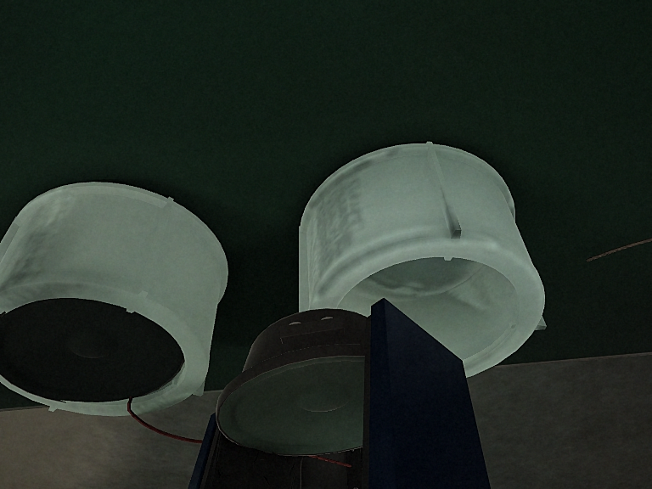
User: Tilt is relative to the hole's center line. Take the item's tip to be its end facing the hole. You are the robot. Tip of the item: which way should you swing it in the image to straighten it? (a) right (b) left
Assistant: a
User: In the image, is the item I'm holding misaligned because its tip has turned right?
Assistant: No
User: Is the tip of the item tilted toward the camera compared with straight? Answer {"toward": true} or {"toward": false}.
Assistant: {"toward": true}
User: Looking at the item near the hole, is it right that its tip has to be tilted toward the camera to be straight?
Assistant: No
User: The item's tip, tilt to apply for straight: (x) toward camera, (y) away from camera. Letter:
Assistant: y
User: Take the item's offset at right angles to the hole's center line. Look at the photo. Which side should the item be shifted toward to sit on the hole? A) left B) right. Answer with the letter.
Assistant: B
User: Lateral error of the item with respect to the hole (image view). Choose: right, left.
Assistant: Left
